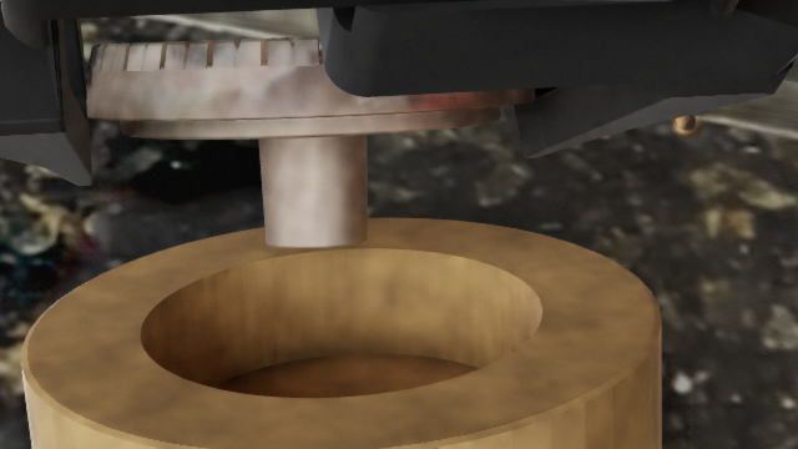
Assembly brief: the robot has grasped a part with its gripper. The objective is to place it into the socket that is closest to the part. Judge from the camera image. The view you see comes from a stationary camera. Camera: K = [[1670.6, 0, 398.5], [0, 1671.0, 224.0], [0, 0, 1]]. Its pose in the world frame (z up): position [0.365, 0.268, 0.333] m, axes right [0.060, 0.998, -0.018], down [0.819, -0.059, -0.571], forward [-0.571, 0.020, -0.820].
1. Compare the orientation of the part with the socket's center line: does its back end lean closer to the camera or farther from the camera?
farther
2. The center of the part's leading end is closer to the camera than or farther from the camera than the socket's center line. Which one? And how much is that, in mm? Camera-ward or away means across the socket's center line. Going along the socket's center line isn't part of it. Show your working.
Leading end at [317, 242], socket at [341, 314]
Gap along the axis ≈ 10.4 mm
Pushed straight in, it lands at [320, 294]
Its miss has a component of 21.7 px farther from the camera
Scale that way ≈ 1.92 px/mm
Offset = 21.7 / 1.92 = 11.3 mm
So: farther, 11.3 mm
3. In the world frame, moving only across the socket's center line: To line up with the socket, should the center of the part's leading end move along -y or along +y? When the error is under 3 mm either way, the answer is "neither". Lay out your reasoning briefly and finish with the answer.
Move right ≈ 3.6 mm, along [-0.02, 1.00, -0.02]
Move farther from the camera ≈ -11.3 mm, along [-0.80, -0.03, -0.60]
y: 3.6 × 1.0 + -11.3 × -0.03 = 3.9 mm
So: +y
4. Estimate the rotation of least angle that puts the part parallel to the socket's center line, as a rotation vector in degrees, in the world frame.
[1, 12, 1]
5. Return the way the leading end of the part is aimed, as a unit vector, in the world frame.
[0.75, -0.02, -0.66]
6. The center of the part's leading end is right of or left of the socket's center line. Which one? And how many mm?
left, 3.6 mm
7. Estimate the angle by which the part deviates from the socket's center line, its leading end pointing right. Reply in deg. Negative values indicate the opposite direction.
-1
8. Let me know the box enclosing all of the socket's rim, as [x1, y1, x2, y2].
[141, 248, 541, 397]
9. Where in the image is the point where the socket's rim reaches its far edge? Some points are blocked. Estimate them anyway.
[336, 249]
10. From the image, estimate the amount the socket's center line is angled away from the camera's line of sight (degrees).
69°
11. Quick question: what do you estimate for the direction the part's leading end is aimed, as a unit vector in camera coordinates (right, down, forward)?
[0.04, 0.99, 0.11]
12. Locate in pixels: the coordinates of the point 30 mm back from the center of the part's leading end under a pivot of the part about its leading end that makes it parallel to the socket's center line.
[306, 87]
